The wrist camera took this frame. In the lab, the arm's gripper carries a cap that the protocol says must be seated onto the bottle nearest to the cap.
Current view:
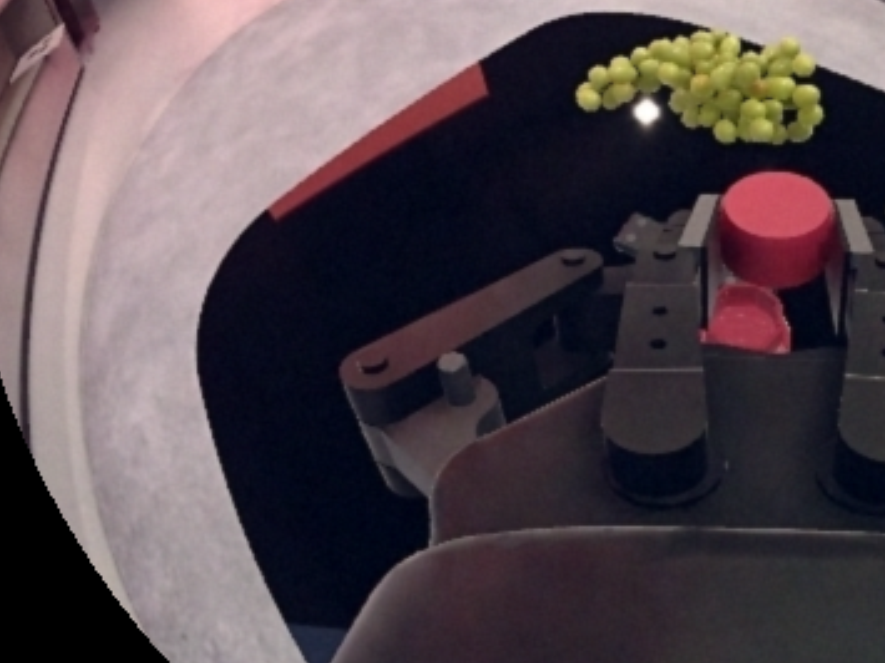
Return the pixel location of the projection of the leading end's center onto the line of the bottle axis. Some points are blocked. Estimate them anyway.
(748, 268)
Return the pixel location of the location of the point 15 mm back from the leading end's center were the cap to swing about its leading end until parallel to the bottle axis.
(780, 213)
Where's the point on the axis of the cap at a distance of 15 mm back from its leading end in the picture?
(776, 205)
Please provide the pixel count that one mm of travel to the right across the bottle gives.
3.3
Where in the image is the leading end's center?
(775, 247)
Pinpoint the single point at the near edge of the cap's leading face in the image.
(770, 288)
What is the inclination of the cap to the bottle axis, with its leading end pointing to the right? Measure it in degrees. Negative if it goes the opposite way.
4
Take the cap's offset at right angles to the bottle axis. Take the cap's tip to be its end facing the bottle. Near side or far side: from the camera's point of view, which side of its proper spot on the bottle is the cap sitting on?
Far side
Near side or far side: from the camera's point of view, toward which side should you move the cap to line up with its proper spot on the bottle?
Near side
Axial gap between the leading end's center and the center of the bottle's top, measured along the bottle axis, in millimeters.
26.5 mm
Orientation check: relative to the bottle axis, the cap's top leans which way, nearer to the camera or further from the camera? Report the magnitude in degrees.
Further, 11°
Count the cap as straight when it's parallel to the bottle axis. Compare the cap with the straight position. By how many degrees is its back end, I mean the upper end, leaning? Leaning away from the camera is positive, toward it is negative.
+11°
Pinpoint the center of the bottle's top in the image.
(744, 315)
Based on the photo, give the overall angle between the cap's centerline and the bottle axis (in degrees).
12°
